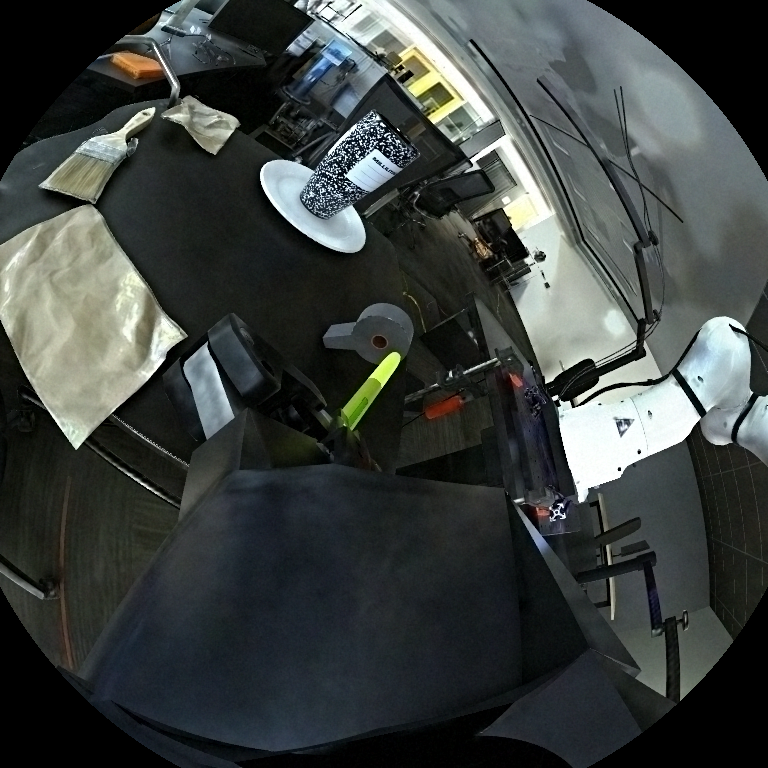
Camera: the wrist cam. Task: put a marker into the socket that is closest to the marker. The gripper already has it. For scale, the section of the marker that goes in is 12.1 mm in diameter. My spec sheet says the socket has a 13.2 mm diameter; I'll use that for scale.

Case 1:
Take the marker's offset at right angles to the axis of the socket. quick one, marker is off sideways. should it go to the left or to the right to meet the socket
to the left
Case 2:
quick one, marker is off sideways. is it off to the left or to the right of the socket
to the right
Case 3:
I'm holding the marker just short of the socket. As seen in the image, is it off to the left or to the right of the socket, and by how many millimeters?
To the right, 17.8 mm
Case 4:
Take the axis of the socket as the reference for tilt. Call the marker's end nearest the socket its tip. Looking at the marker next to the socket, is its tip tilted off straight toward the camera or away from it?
Its tip is tilted off away from the camera.
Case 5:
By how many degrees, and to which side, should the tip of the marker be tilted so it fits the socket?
10° to the left
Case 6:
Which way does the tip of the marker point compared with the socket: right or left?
Right
